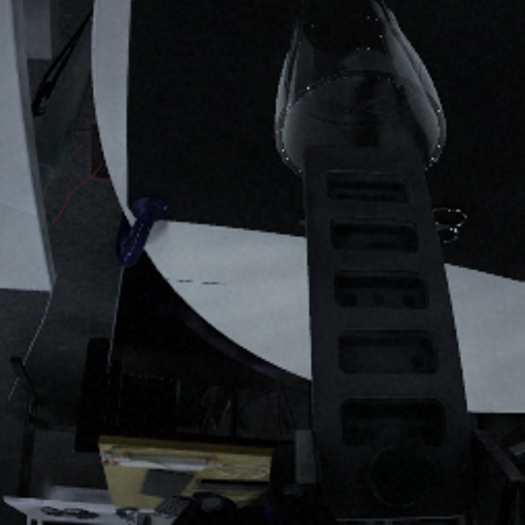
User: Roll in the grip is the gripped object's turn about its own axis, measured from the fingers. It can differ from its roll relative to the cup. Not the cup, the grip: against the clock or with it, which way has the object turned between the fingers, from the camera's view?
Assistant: with

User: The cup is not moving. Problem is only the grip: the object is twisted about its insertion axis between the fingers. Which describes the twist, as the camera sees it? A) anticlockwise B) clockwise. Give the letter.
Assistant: B

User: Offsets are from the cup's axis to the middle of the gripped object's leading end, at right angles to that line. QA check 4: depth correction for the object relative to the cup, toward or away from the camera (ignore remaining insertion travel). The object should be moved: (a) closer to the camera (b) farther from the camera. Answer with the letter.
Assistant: b

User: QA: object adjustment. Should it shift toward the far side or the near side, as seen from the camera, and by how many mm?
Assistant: Far side, 9.4 mm

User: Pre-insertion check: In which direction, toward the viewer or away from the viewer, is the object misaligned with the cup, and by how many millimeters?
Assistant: Toward the viewer, 9.4 mm
